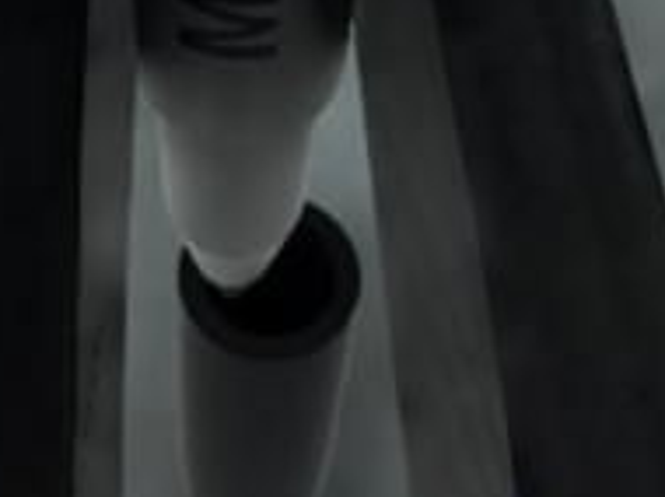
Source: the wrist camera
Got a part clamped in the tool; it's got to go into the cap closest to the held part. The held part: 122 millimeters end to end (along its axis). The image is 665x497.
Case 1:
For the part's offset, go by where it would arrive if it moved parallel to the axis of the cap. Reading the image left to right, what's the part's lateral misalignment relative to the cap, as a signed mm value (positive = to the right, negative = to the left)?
-2.5 mm
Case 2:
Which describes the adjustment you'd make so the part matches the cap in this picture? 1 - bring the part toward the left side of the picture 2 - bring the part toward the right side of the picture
2
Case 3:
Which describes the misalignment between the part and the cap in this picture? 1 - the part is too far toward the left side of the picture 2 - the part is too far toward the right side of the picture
1
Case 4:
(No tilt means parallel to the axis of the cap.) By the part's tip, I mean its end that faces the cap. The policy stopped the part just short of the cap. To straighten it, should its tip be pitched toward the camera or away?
Its tip should be pitched toward the camera.
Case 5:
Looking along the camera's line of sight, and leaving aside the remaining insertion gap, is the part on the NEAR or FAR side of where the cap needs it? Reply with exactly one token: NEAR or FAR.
NEAR
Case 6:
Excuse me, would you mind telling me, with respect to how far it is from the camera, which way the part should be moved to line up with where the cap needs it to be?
Farther from the camera
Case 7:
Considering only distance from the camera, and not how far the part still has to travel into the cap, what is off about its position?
It is too close to the camera
